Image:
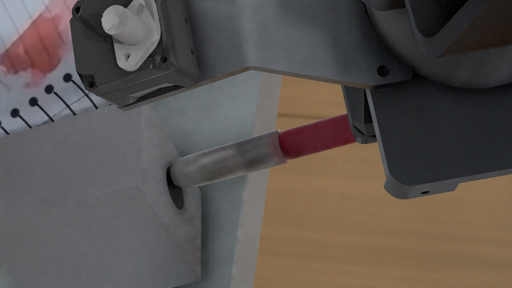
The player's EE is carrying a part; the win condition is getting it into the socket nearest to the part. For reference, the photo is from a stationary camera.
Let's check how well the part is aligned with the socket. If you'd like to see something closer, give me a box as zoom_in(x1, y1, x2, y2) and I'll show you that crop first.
zoom_in(110, 90, 270, 250)
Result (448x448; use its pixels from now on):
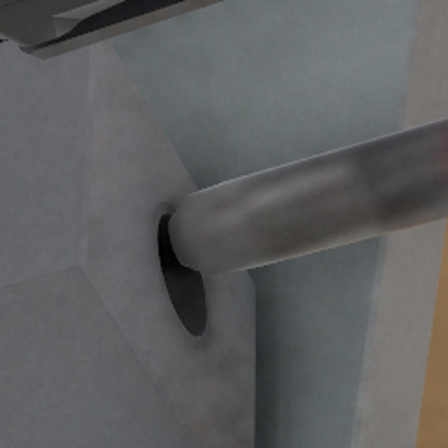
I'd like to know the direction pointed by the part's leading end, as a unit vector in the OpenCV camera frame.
[-0.94, 0.26, 0.23]
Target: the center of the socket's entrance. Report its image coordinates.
(182, 274)
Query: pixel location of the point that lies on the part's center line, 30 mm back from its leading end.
(402, 180)
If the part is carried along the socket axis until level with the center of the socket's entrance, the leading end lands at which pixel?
(168, 244)
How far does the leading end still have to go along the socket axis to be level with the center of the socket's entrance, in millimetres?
0.7 mm
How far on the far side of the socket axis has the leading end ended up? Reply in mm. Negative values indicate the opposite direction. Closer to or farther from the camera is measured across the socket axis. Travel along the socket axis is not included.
-2.2
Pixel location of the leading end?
(173, 242)
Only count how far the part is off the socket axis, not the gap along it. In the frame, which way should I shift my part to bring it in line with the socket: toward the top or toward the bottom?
bottom
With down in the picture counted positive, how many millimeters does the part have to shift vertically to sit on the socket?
4.1 mm
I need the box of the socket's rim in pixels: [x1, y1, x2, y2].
[157, 213, 206, 336]
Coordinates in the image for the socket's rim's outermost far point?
(200, 269)
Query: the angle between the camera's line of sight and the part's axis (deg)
73 degrees
